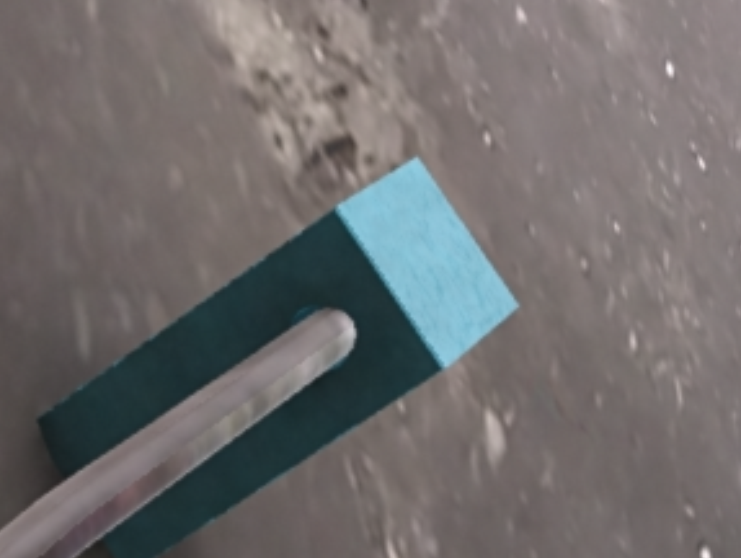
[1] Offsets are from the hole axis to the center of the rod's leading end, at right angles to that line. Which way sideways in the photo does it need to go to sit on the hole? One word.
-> left
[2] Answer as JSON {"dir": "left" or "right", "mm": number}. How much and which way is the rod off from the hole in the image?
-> {"dir": "right", "mm": 6.0}
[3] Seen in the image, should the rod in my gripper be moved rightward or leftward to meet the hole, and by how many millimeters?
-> Leftward, 6.0 mm
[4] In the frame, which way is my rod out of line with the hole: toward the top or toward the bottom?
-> top
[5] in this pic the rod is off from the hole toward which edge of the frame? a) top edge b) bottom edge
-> a
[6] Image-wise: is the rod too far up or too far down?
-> Too far up
